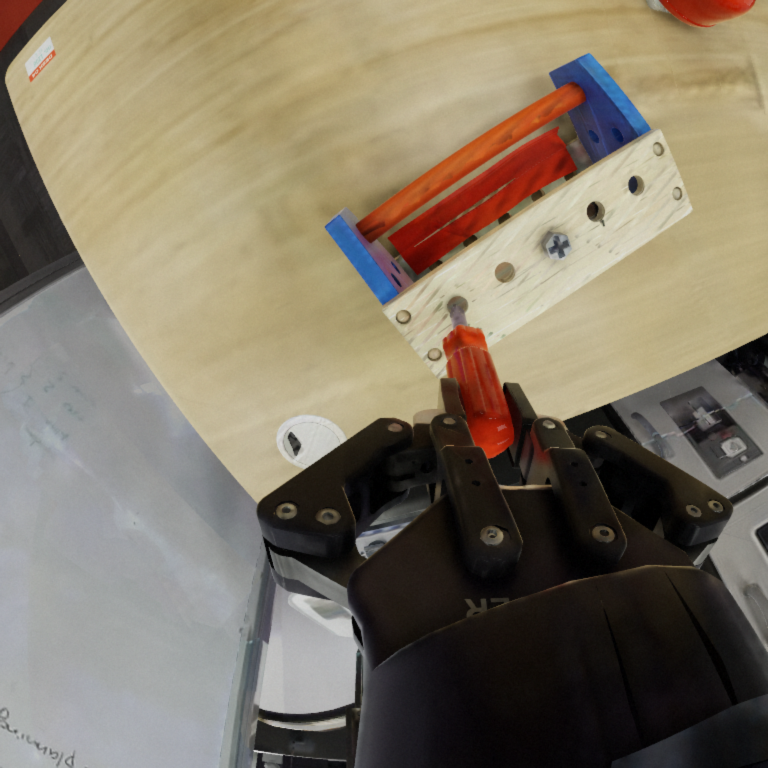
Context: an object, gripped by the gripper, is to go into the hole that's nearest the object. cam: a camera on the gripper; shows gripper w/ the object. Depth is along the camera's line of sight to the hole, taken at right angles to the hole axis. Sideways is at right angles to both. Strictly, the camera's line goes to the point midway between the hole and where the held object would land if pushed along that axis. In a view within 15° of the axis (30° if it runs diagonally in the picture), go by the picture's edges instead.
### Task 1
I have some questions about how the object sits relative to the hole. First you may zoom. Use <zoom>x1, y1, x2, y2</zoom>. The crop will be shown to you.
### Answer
<zoom>400, 240, 500, 340</zoom>
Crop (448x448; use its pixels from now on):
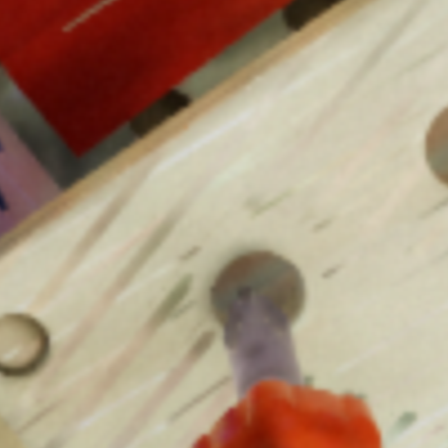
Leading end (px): (249,301)
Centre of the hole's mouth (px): (259,296)
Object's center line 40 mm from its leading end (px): (276,415)
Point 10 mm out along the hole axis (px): (270,320)
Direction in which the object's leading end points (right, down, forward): [0.07, -0.55, 0.83]
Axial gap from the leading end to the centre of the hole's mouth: 5.2 mm
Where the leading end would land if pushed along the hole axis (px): (243,289)
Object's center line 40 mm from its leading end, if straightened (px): (297,409)
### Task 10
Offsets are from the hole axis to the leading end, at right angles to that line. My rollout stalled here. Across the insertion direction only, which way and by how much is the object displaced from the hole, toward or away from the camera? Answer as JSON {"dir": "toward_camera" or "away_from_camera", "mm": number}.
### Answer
{"dir": "toward_camera", "mm": 2.3}
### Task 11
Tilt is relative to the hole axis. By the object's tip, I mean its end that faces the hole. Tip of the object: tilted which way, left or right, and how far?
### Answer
4° to the right
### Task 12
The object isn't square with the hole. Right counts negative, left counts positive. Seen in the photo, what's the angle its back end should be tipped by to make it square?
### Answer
-4°
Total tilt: 4°
